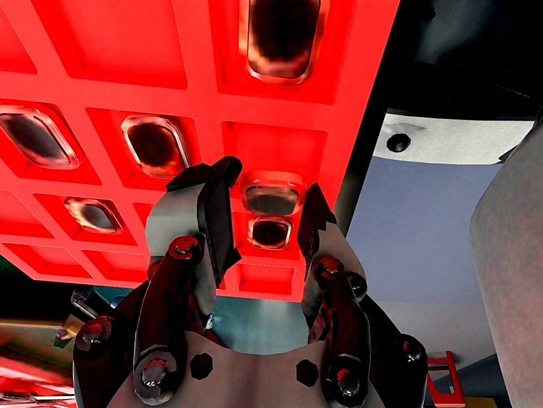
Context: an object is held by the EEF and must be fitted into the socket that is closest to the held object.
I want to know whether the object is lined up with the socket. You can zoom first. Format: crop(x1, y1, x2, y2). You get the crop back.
crop(160, 50, 360, 250)
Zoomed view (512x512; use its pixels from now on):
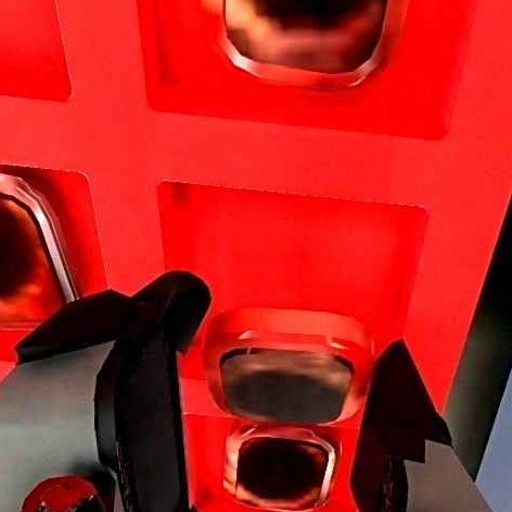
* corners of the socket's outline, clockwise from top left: (156, 180), (438, 206), (387, 398), (171, 379)
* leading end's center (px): (287, 351)

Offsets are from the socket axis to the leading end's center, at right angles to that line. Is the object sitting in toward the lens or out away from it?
out

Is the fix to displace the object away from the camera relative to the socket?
No

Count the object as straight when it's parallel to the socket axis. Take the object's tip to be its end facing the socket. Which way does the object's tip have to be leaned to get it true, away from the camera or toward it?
Away
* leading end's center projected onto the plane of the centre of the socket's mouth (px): (290, 315)

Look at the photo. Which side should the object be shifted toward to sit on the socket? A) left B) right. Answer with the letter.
A
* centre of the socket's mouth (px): (287, 303)
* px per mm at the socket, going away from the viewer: 3.7

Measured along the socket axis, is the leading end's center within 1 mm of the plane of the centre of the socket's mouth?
no
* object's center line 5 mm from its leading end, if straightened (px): (286, 367)
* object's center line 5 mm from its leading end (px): (286, 372)
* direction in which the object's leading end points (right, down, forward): [0.06, -0.91, 0.41]
